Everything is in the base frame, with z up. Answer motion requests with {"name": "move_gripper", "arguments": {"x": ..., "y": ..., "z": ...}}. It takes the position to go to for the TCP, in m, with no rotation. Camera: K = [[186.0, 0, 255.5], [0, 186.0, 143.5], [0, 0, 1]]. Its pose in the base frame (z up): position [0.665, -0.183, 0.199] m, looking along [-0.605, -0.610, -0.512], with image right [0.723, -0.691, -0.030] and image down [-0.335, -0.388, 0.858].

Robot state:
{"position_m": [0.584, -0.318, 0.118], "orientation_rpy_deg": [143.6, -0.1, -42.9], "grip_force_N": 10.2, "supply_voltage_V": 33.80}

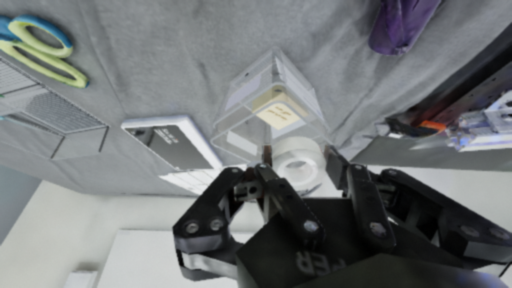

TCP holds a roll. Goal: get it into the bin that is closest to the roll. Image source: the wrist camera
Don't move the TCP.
{"name": "move_gripper", "arguments": {"x": 0.584, "y": -0.318, "z": 0.118}}
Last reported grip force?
10.2 N
